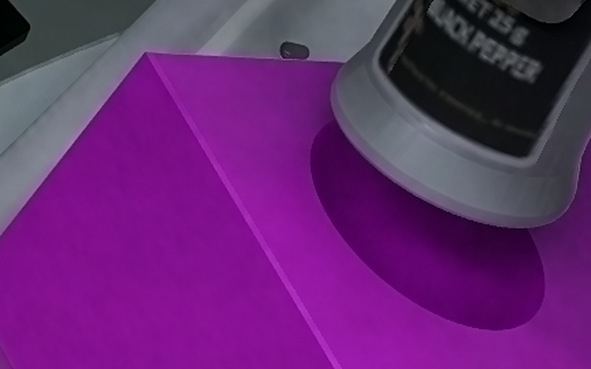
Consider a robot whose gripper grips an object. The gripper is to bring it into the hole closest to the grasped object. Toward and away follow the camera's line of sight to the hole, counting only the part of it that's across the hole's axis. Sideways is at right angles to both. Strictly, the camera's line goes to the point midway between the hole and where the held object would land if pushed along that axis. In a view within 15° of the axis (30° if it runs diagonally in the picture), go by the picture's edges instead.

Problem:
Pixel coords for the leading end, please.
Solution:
[448, 147]

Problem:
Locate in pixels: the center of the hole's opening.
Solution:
[428, 220]

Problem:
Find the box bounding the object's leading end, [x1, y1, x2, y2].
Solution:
[327, 67, 568, 231]

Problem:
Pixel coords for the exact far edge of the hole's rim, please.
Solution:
[474, 167]

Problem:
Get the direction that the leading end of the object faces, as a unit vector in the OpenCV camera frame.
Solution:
[-0.40, 0.77, 0.49]

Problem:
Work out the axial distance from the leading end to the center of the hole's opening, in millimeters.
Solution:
12.7 mm

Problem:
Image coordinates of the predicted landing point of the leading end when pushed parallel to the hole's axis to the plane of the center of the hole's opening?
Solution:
[405, 197]

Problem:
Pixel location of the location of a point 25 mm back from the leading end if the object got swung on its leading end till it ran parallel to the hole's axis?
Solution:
[536, 46]

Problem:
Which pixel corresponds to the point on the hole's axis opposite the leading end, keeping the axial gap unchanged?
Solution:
[472, 171]

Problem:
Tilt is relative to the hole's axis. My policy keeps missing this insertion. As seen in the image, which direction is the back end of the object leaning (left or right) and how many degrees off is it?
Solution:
Left, 11 degrees

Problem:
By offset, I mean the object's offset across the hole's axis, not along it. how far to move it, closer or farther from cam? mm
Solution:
closer, 0.8 mm

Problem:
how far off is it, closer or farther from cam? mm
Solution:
farther, 0.8 mm

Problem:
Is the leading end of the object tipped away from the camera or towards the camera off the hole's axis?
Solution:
Towards

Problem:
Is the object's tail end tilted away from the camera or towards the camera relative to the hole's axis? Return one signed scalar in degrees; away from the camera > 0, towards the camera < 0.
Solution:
+3

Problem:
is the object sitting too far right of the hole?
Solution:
no
